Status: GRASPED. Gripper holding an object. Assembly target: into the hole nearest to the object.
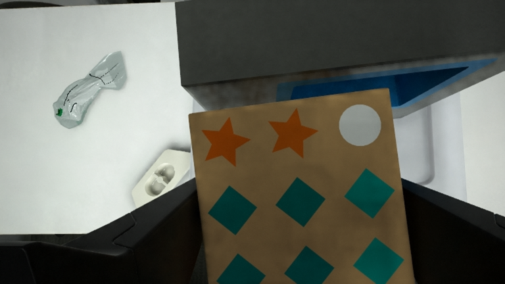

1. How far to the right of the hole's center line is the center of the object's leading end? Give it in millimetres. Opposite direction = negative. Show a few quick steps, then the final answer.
Leading end at (281, 110), hole at (357, 98)
Gap along the axis ≈ 5.7 mm
Pushed straight in, it lands at (280, 95)
Its miss has a component of 75.9 px to the left
Scale that way ≈ 2.54 px/mm
Offset = 75.9 / 2.54 = 29.9 mm
Answer: -29.9
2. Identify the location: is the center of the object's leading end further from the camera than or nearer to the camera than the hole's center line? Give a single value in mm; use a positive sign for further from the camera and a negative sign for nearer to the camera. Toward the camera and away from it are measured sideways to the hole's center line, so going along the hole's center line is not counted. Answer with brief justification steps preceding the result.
Leading end at (281, 110), hole at (357, 98)
Gap along the axis ≈ 5.7 mm
Pushed straight in, it lands at (280, 95)
Its miss has a component of 14.8 px nearer to the camera
Scale that way ≈ 0.57 px/mm
Offset = 14.8 / 0.57 = 26.0 mm
Answer: -26.0
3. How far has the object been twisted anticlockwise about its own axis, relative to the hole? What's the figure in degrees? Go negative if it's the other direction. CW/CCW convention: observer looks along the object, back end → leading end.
-1
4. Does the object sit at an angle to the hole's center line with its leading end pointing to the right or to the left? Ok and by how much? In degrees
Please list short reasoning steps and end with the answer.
Leading end at (281, 110)
50 mm back along its center line: (298, 244)
If it were straight, that would be at (297, 247)
The difference has a component of 0.6 px to the left
At about 2.76 px/mm, that's 0.6 / 2.76 = 0.2 mm
Its back end leans asin(0.2 / 50) = 0° that way
Answer: 0°
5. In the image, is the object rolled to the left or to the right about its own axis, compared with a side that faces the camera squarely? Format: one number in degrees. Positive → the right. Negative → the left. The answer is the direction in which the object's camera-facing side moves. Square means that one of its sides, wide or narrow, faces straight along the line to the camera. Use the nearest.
4
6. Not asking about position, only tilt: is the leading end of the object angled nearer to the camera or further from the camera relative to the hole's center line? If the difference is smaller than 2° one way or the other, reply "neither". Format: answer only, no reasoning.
Nearer
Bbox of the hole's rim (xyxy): [285, 65, 472, 118]
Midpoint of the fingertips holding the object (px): (288, 191)
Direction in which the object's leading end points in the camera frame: [-0.12, -0.99, 0.02]
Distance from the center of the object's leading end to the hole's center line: 39.6 mm
